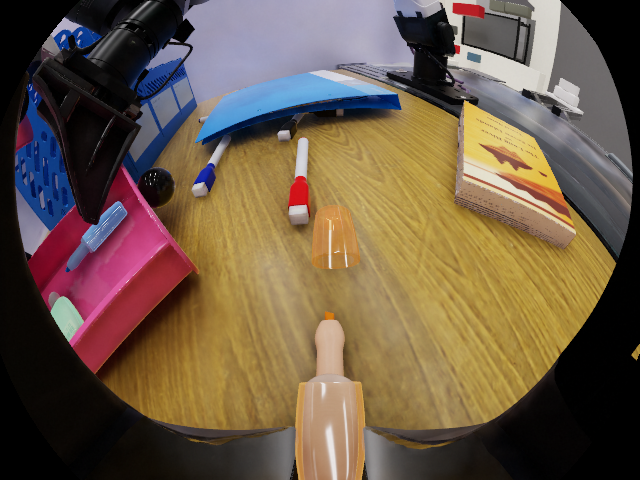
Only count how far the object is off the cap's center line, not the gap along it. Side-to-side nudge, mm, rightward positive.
4 mm

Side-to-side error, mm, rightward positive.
-4 mm

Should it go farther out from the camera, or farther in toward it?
Farther in toward the camera, 2 mm.

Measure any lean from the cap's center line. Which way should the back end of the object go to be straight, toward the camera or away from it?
Away from the camera, by 2°.

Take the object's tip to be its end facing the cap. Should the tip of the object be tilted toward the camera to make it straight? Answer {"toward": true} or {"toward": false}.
{"toward": true}
